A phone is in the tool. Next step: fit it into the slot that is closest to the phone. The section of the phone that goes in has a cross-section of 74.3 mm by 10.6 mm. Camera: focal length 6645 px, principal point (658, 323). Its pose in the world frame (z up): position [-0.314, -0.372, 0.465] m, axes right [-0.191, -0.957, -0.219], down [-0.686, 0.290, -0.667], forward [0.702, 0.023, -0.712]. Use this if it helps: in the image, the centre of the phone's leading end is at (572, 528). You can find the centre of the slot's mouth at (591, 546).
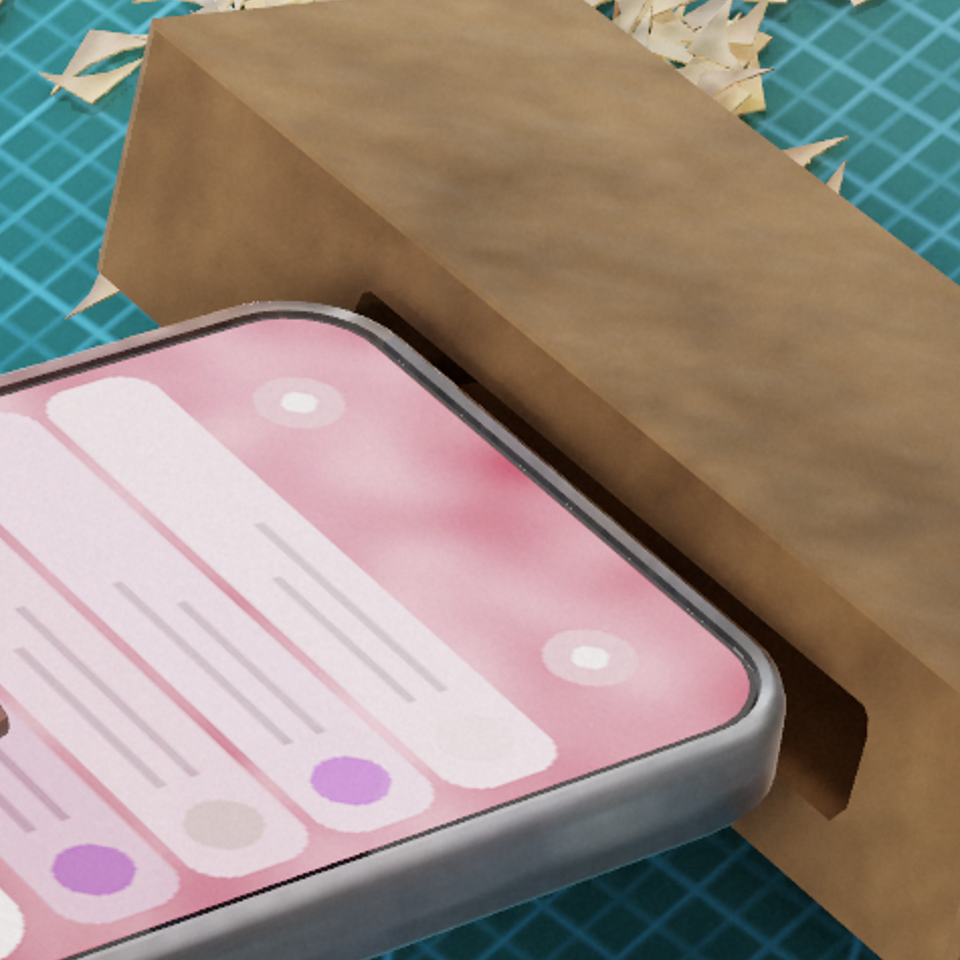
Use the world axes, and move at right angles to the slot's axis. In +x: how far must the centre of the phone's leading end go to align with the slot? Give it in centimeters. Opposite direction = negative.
-0.07
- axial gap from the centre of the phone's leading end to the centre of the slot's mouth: 0.26 cm
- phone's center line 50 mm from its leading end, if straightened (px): (100, 608)
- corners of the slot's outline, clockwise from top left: (361, 283), (873, 713), (840, 830), (334, 394)
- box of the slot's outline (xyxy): [334, 283, 873, 830]
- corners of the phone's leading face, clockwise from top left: (373, 301), (801, 666), (783, 768), (361, 399)
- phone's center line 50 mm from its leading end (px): (92, 684)

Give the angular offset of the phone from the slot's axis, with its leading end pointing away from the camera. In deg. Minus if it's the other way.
-4.3

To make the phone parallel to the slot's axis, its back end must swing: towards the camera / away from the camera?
towards

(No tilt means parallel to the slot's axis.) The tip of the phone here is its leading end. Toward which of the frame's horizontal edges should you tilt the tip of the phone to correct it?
Toward the bottom edge

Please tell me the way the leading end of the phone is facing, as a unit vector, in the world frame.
[0.41, -0.81, -0.42]

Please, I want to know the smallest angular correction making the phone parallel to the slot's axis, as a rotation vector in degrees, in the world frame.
[7, 4, -1]

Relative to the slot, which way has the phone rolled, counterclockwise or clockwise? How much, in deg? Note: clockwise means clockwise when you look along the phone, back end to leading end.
clockwise, 1.0°

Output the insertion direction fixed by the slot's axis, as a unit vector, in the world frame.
[0.37, -0.75, -0.54]
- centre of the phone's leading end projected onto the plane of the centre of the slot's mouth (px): (595, 524)
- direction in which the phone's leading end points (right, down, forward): [0.79, -0.24, 0.57]

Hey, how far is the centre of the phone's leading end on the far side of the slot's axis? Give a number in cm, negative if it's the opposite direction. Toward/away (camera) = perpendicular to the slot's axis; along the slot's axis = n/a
-0.11

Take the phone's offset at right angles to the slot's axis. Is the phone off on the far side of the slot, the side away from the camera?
No
